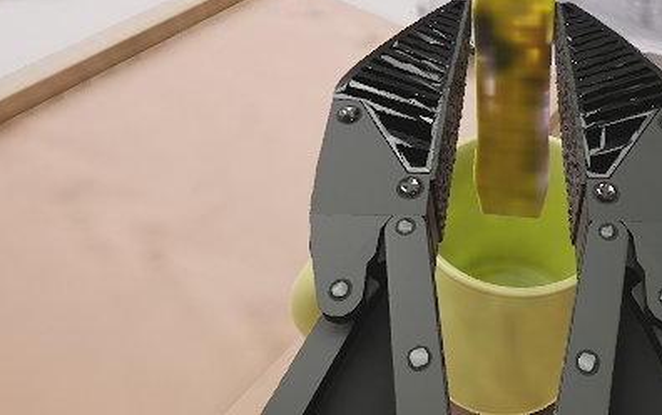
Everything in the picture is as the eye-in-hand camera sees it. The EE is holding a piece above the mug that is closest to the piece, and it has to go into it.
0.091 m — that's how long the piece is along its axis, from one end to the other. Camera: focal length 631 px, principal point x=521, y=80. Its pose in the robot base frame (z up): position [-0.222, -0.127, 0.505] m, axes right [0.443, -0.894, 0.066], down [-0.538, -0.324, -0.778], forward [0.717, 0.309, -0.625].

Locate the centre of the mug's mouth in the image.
x=517, y=201
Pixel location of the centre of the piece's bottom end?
x=511, y=209
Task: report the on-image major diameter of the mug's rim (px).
196 px
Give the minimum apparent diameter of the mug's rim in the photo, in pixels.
153 px
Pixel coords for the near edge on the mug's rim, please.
x=510, y=286
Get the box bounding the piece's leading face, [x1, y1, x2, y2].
[479, 198, 543, 221]
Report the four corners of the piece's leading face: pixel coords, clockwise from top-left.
x=483, y=198, x=543, y=203, x=541, y=221, x=479, y=215
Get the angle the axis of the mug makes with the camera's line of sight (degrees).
41 degrees
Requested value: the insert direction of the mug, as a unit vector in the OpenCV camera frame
[-0.07, 0.78, 0.62]
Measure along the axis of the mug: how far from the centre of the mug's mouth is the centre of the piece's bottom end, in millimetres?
2.4 mm
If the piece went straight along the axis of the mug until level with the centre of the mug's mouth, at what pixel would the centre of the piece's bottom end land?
x=511, y=213
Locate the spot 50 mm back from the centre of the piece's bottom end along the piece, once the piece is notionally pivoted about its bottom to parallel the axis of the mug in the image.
x=520, y=105
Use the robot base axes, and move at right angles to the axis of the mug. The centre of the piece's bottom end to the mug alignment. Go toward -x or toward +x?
+x
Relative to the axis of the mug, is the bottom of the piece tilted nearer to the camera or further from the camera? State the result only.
Nearer
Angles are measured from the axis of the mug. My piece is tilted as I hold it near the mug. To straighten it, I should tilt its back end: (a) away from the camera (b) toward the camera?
b
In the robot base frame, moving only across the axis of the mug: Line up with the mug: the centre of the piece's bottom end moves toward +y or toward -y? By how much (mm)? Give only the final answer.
+y, 0.7 mm
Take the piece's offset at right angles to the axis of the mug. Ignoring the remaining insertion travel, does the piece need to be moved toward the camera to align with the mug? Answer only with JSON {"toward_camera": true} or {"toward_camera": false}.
{"toward_camera": false}
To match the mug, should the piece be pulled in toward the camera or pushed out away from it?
Pushed out
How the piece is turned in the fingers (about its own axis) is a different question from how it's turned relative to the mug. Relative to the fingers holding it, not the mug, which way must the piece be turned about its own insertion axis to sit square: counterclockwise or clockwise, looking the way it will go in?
Counterclockwise
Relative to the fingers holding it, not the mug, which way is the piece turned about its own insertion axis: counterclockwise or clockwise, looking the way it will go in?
Clockwise
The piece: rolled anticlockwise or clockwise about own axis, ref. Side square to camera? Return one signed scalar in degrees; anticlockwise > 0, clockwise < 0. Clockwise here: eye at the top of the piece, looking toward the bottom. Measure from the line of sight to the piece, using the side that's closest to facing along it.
-6
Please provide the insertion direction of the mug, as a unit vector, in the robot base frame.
[0.00, 0.00, -1.00]
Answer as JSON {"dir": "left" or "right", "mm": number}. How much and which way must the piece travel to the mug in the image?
{"dir": "right", "mm": 2.0}
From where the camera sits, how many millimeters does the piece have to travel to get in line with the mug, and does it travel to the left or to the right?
2.0 mm, to the right
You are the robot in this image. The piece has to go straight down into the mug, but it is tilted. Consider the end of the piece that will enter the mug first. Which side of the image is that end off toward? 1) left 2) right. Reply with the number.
2
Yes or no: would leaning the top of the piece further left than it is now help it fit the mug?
no
